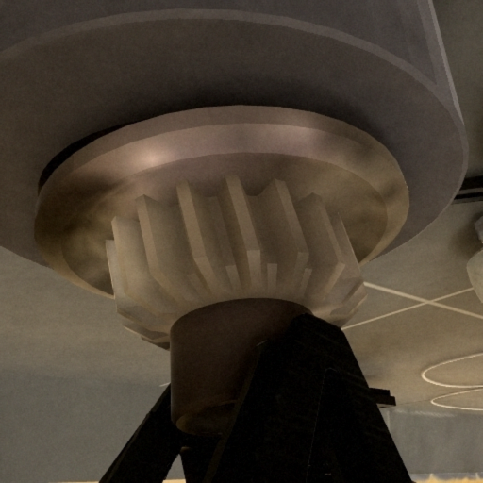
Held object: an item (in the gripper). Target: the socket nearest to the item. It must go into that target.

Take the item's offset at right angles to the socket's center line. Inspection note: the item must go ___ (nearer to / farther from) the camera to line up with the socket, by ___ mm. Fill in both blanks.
Farther from, 14.9 mm

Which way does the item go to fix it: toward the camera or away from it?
Away from the camera, 14.9 mm.

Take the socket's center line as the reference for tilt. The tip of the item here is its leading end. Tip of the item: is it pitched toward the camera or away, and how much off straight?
Away, 4°

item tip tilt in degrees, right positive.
-4
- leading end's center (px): (224, 219)
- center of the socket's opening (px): (207, 212)

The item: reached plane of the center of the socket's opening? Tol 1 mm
no
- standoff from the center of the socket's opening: 0.0099 m
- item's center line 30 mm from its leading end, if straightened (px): (227, 347)
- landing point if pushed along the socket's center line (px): (223, 183)
